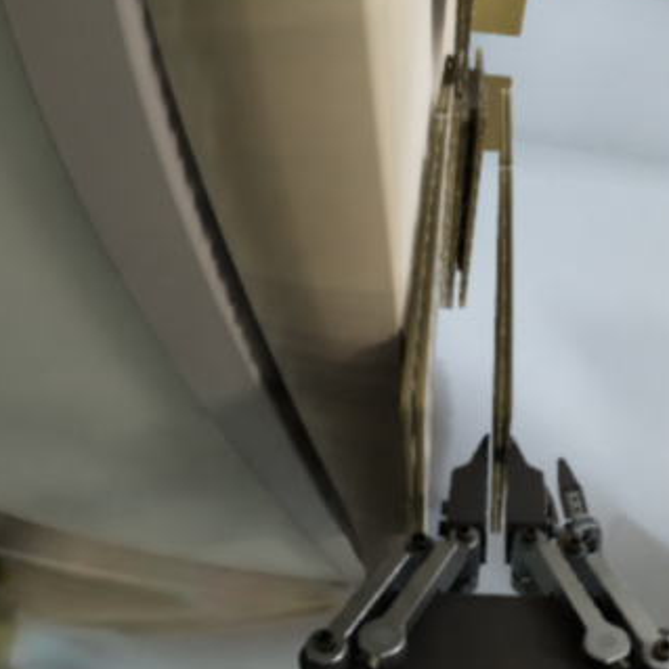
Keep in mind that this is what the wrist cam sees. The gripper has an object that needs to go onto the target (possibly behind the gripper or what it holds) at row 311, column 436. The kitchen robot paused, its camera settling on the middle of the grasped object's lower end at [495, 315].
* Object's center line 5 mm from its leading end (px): [503, 315]
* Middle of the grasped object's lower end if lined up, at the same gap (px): [494, 314]
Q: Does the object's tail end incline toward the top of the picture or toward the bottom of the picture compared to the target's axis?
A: Up
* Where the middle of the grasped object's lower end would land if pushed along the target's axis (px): [436, 312]
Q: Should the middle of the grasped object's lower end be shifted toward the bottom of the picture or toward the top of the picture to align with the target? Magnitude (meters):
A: 0.001 m up
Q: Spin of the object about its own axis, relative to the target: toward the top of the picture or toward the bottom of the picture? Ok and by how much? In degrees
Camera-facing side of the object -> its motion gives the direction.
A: 7° down
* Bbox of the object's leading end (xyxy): [489, 89, 500, 534]
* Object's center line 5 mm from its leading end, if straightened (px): [503, 316]
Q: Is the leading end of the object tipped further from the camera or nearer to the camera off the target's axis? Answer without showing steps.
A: Further
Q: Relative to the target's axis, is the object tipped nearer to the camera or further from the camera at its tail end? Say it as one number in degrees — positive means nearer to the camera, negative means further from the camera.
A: 6
